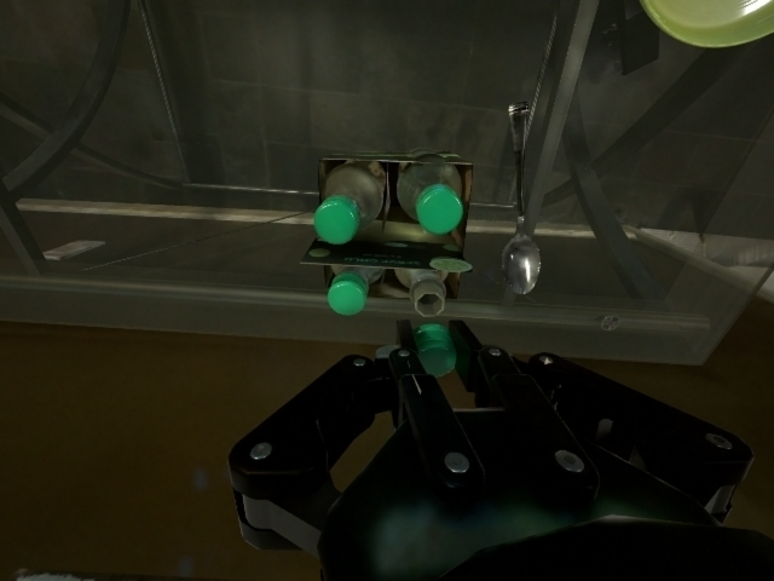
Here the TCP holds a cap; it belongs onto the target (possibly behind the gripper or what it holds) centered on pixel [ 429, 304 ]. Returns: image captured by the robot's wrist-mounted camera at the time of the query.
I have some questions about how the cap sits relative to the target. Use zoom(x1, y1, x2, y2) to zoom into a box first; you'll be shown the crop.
zoom(360, 260, 490, 390)
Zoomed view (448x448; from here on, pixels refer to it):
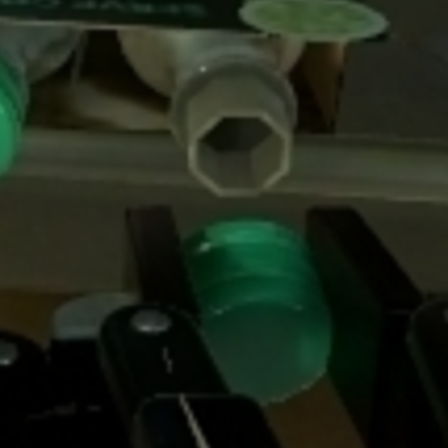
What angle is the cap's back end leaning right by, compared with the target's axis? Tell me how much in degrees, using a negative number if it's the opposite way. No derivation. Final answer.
3
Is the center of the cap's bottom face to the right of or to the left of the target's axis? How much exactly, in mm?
Left, 4 mm
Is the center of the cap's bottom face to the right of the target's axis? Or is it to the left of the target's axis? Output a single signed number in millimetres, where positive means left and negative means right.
4
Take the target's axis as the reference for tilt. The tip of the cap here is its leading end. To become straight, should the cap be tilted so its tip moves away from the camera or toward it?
It should be tilted so its tip moves away from the camera.
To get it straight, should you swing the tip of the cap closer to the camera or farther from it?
farther
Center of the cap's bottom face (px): [235, 274]
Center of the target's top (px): [239, 154]
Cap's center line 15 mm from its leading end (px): [251, 348]
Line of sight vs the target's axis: 32 deg
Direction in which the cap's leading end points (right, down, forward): [-0.04, -0.61, 0.79]
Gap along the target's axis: 35 mm
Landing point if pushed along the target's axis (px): [219, 159]
